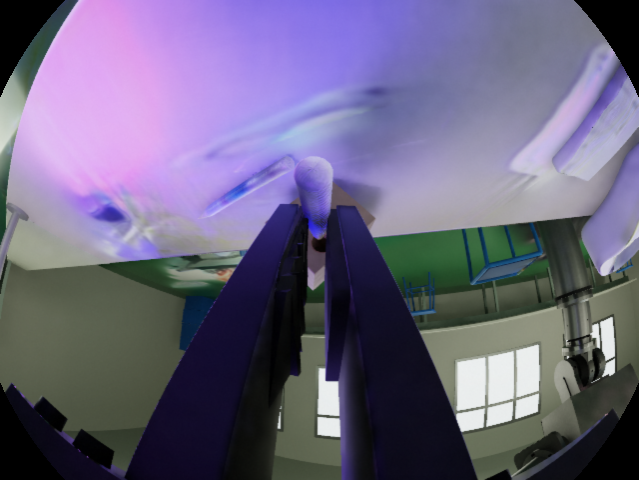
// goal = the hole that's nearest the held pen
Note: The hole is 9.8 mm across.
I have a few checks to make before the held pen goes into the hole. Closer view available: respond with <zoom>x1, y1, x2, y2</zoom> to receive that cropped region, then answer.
<zoom>270, 180, 370, 280</zoom>
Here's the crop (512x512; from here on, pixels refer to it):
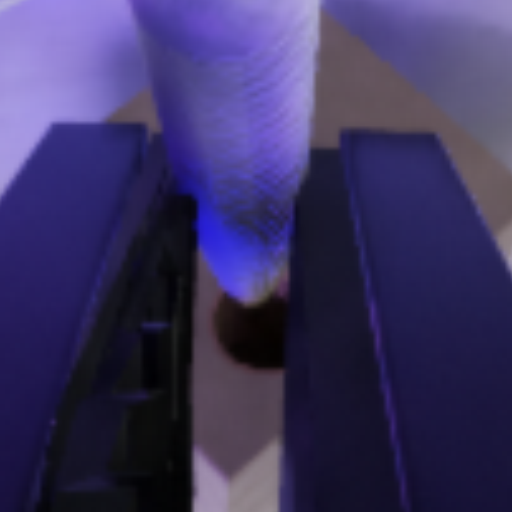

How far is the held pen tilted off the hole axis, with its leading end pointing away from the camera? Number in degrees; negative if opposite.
13

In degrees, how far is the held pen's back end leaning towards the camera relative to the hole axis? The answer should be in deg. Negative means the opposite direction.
13

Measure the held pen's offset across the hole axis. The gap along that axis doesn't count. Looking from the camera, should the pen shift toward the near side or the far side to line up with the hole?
Far side

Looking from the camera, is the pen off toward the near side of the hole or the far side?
Near side

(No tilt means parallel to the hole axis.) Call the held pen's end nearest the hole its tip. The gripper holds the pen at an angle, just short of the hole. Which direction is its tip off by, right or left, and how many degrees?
Right, 2 degrees

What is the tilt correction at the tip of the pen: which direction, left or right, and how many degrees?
Left, 2°

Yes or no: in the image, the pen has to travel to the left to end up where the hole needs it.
No

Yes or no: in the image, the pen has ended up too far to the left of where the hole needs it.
Yes

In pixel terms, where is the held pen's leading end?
[251, 288]

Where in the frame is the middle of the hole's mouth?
[265, 321]

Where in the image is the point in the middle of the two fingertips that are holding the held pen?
[238, 331]

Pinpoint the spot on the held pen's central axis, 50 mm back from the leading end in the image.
[234, 67]

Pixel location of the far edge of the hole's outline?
[271, 274]

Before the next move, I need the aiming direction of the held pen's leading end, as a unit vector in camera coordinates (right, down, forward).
[0.02, 0.20, 0.98]

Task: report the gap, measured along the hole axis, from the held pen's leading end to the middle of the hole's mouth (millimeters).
8.8 mm

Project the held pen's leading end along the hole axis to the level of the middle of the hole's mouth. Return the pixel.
[247, 329]
